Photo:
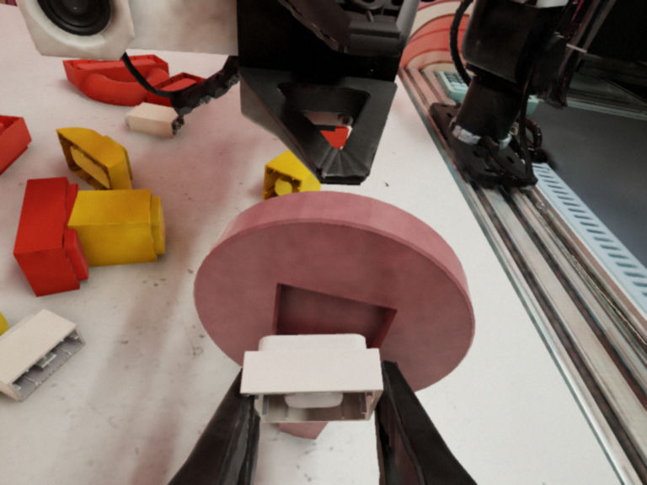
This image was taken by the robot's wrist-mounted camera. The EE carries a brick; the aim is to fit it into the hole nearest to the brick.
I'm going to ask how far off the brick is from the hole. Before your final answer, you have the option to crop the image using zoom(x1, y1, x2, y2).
zoom(200, 240, 440, 480)
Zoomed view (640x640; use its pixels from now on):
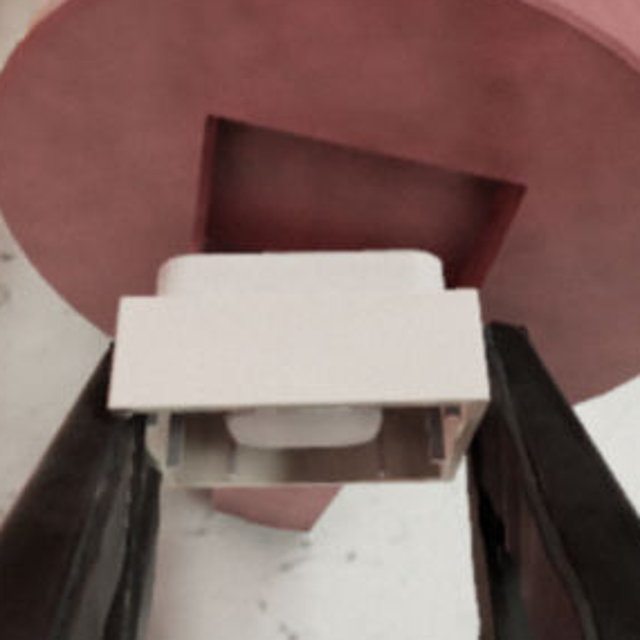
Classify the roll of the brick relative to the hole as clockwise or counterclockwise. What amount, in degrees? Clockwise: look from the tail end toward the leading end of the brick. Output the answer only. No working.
9° counterclockwise
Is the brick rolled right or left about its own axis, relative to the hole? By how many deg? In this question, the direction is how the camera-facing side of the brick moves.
9° left
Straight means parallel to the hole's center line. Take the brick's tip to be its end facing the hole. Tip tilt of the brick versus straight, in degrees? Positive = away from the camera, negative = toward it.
-12°
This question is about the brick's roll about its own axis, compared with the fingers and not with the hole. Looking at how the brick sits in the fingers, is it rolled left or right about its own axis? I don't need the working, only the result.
left
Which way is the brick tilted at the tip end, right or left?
Left
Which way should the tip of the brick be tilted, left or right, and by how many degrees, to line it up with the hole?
Right, 11 degrees
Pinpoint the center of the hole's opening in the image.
(340, 245)
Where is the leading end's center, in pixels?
(303, 303)
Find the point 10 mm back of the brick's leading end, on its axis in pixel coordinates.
(304, 403)
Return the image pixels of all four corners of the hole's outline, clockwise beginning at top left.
(206, 113), (528, 186), (449, 354), (186, 294)
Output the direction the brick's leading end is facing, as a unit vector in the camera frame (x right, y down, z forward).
[-0.02, -0.79, 0.61]
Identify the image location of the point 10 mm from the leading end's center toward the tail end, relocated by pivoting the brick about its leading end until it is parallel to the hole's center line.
(285, 393)
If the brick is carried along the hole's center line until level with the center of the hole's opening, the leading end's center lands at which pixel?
(315, 243)
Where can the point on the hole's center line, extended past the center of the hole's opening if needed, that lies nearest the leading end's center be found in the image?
(329, 306)
